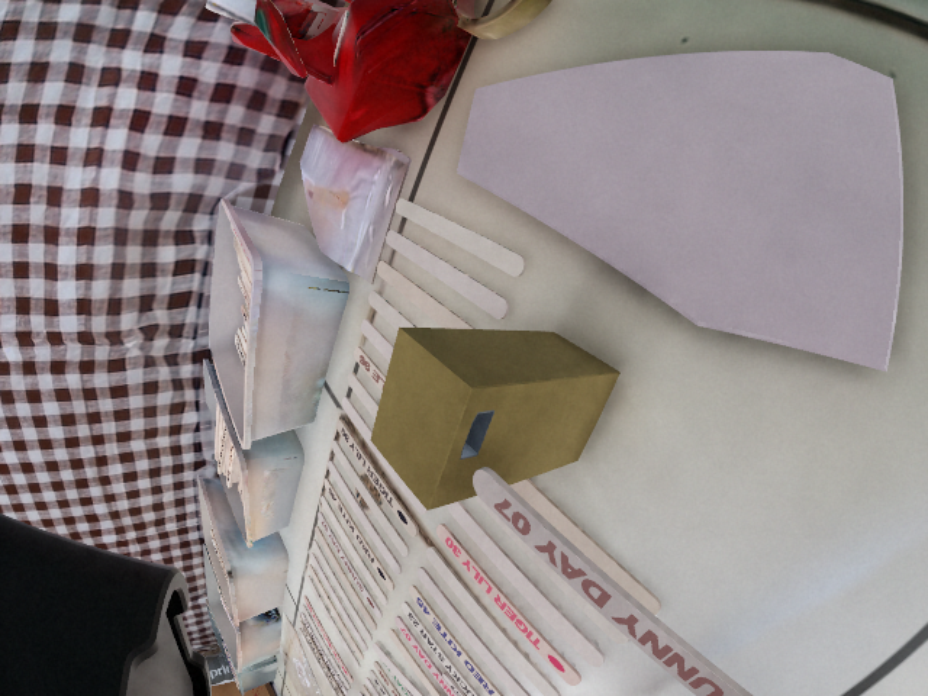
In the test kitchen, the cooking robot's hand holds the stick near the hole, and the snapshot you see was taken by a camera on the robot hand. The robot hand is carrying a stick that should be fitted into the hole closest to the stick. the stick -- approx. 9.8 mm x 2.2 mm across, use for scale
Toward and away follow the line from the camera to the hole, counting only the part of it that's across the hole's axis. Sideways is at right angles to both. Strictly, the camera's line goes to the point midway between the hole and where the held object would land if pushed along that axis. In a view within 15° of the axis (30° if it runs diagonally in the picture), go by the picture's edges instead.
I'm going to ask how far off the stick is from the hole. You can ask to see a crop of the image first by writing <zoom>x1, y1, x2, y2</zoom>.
<zoom>360, 370, 580, 590</zoom>
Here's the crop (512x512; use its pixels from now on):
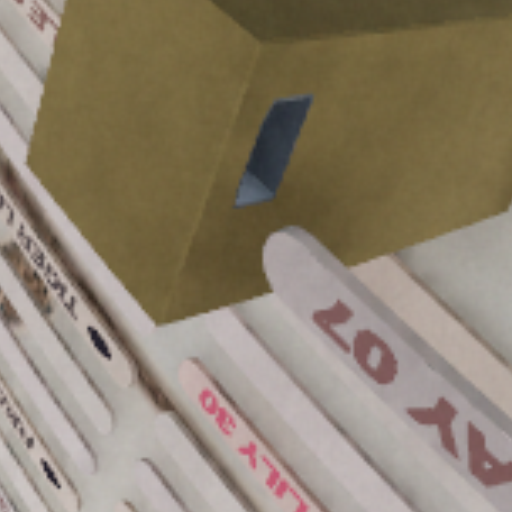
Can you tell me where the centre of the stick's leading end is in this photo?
x=270, y=243
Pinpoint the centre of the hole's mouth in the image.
x=272, y=152
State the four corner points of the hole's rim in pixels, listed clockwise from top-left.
x=270, y=103, x=312, y=97, x=273, y=196, x=232, y=206
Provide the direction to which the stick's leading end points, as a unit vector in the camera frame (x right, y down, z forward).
[-0.62, -0.48, 0.62]
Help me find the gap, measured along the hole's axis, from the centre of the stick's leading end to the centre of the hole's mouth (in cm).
0.72 cm
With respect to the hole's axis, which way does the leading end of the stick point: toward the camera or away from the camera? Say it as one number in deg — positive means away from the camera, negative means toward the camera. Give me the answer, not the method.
-3
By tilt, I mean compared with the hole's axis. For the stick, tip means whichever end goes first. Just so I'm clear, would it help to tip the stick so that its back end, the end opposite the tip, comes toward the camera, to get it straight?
Yes
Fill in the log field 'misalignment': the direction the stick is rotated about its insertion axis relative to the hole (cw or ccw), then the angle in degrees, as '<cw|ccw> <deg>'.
ccw 12
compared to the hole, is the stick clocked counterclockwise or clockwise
counterclockwise
